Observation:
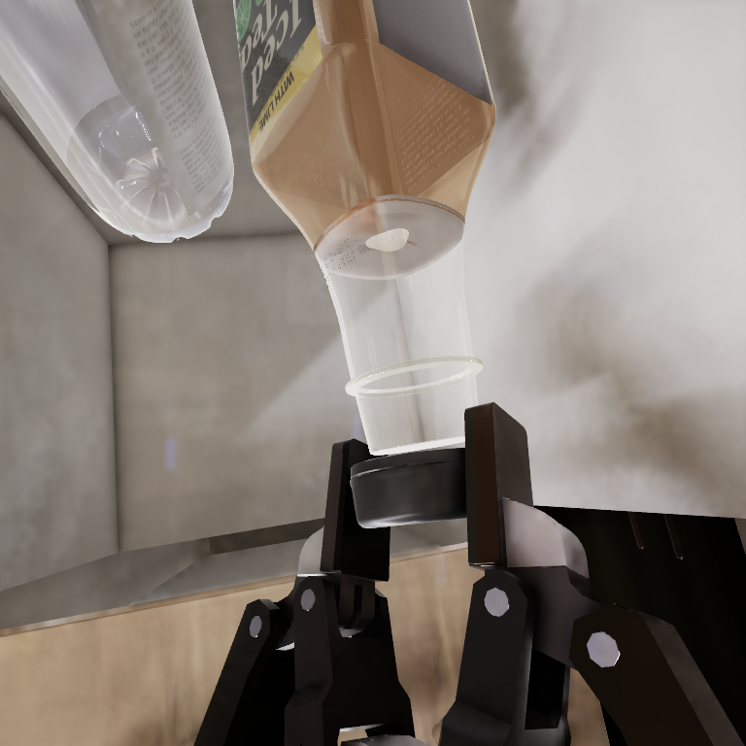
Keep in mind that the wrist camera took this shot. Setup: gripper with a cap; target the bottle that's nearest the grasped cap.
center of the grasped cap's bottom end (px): (421, 460)
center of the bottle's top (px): (425, 446)
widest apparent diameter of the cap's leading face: 145 px
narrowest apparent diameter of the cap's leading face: 17 px
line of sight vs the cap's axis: 83°
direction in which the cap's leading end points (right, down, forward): [-0.10, -0.95, 0.30]
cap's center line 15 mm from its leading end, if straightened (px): (431, 516)
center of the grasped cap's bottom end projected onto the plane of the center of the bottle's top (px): (419, 448)
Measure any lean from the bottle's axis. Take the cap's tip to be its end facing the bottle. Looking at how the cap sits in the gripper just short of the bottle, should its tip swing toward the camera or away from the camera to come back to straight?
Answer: Its tip should swing 5° toward the camera.
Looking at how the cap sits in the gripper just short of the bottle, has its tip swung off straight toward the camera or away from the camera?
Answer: Its tip has swung 5° away from the camera.
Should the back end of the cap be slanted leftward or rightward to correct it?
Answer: It should be slanted rightward.
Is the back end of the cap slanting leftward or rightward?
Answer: It slants leftward.
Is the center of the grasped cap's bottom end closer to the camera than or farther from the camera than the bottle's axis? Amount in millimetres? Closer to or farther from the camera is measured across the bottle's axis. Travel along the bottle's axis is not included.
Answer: Unclear from this view: somewhere between 10.0 mm closer and 10.0 mm farther. I'd look again from closer, or from another side.
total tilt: 5°
